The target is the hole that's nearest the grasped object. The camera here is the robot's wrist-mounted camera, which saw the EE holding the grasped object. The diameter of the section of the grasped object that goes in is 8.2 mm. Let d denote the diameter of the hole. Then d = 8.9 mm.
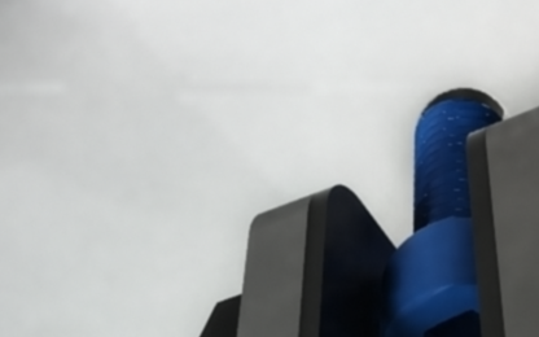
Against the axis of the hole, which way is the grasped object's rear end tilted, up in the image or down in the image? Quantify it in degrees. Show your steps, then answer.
Leading end at (460, 134)
20 mm back along its center line: (465, 279)
If it were straight, that would be at (462, 196)
The difference has a component of 88.8 px down in the image
At about 12.56 px/mm, that's 88.8 / 12.56 = 7.1 mm
Its rear end leans asin(7.1 / 20) = 21° that way, so its leading end points up in the image
Answer: down, 21 degrees
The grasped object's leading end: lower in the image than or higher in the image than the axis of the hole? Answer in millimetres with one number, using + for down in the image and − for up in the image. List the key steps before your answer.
Leading end at (460, 134), hole at (464, 134)
Gap along the axis ≈ 12.8 mm
Pushed straight in, it lands at (459, 103)
Its miss has a component of 31.0 px up in the image
Scale that way ≈ 10.07 px/mm
Offset = 31.0 / 10.07 = 3.1 mm
Answer: -3.1
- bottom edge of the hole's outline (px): (464, 179)
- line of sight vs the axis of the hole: 14 degrees
